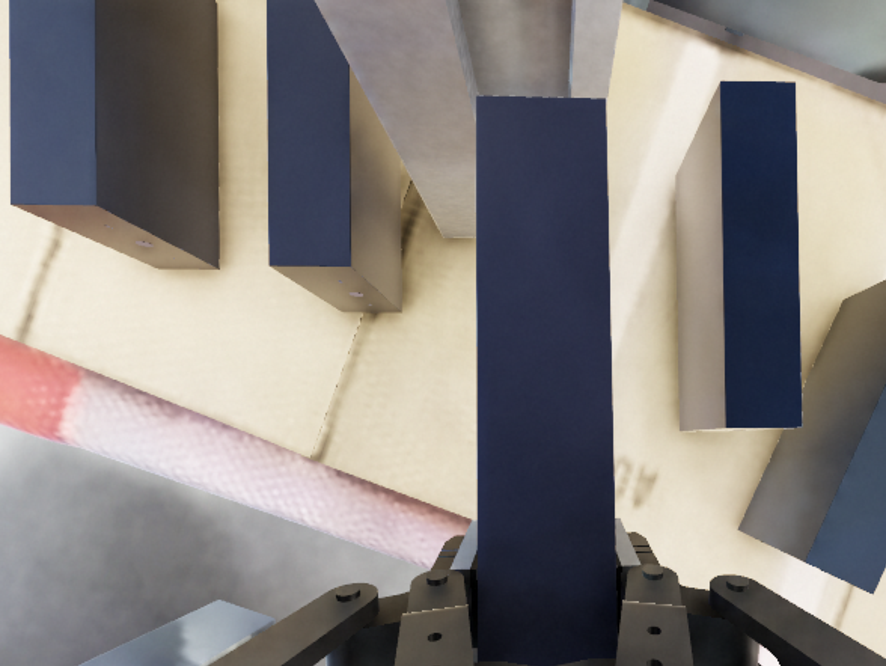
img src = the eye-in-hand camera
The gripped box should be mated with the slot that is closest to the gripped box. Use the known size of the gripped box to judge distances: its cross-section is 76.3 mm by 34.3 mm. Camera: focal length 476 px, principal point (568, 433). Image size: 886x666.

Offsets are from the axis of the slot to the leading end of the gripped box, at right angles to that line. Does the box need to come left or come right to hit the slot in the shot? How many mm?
Left, 7 mm

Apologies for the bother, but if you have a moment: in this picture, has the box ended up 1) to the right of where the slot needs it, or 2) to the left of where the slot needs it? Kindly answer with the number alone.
1

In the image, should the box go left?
Yes

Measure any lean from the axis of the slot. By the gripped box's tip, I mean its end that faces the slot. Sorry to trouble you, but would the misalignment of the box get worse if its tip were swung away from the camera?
Yes

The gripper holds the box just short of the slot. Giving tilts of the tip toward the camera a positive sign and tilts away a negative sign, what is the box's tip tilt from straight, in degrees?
-3°

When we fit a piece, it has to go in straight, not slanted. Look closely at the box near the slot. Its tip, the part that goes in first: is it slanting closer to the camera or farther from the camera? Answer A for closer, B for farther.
B
